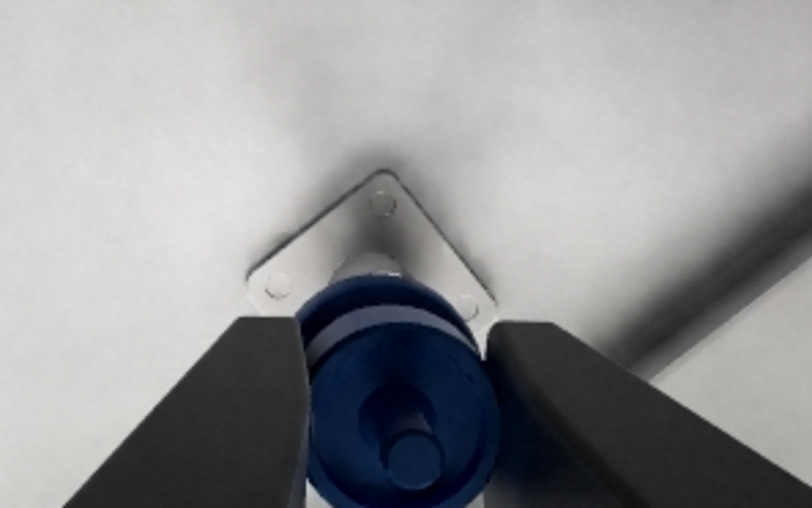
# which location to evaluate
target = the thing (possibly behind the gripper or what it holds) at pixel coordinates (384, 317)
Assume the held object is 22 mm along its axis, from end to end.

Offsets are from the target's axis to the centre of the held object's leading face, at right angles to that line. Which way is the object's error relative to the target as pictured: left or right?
Left
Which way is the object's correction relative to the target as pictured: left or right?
Right
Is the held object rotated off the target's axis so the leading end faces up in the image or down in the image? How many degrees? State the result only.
4 degrees up
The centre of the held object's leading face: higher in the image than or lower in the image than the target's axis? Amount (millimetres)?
1.3 mm lower
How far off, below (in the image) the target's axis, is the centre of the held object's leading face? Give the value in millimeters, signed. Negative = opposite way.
1.3
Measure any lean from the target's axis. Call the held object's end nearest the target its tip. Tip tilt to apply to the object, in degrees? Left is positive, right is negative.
-2°
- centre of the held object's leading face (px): (375, 372)
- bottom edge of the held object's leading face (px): (374, 471)
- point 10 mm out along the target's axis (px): (394, 333)
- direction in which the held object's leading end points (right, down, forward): [0.04, -0.11, 0.99]
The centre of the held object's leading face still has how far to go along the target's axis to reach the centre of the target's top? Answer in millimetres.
Hard to tell from nearly end-on: about 13 to 28 mm. A side view would help.
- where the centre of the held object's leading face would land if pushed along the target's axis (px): (356, 332)
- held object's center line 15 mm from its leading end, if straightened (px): (393, 410)
